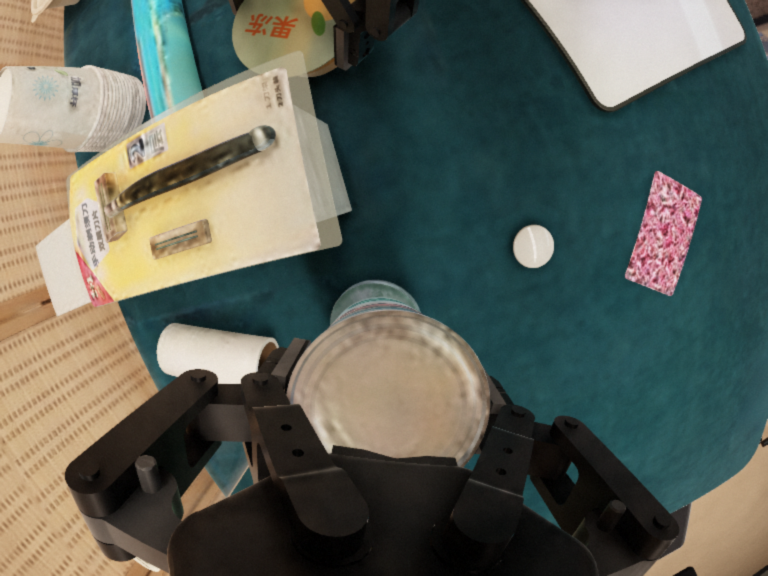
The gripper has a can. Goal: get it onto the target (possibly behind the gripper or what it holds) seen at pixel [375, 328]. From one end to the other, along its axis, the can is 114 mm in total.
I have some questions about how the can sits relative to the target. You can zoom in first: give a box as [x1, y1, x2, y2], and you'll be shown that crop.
[260, 166, 670, 576]
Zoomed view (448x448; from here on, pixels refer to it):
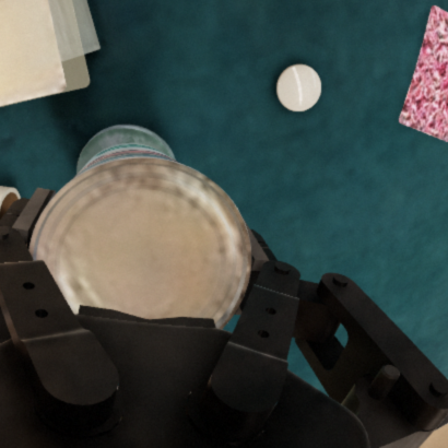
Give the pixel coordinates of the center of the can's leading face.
(130, 199)
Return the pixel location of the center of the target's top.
(125, 177)
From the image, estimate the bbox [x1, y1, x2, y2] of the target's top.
[75, 127, 177, 221]
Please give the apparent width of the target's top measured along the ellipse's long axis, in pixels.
102 px
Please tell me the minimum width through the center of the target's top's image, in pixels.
92 px
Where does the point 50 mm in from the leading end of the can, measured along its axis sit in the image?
(134, 219)
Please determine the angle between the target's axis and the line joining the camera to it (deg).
24°
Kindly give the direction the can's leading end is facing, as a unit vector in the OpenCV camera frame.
[-0.05, -0.01, 1.00]
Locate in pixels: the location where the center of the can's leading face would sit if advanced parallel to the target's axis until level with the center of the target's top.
(136, 179)
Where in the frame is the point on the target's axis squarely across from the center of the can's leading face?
(118, 196)
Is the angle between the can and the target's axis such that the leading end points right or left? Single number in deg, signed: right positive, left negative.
-4
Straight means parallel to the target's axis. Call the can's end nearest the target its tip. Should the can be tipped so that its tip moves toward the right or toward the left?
Its tip should move toward the right.
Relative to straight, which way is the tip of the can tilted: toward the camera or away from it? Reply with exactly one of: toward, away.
away
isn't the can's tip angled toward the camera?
no
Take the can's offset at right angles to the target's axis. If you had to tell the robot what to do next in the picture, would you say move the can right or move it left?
I'd say move it left.
